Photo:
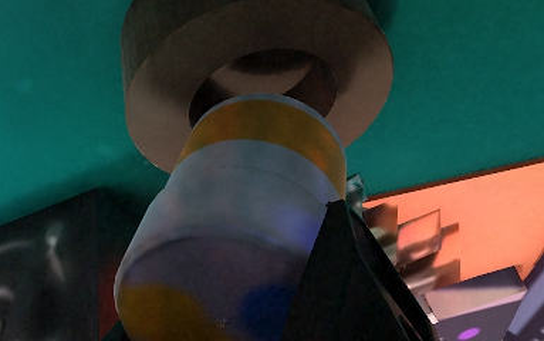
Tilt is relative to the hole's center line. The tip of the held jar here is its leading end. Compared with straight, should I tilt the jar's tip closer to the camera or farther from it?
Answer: Closer to the camera.
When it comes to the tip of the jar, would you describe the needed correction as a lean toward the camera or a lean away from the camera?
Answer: Toward
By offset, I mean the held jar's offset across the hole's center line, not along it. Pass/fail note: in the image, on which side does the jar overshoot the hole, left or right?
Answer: Left
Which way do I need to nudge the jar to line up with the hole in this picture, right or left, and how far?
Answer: Right, 2.7 mm
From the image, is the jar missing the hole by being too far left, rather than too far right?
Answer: Yes
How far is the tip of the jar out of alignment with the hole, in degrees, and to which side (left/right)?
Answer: 18 degrees, right
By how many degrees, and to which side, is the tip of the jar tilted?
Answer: 18° to the right
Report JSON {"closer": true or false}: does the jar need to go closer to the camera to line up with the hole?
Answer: {"closer": false}
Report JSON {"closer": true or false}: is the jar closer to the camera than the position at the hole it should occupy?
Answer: {"closer": true}
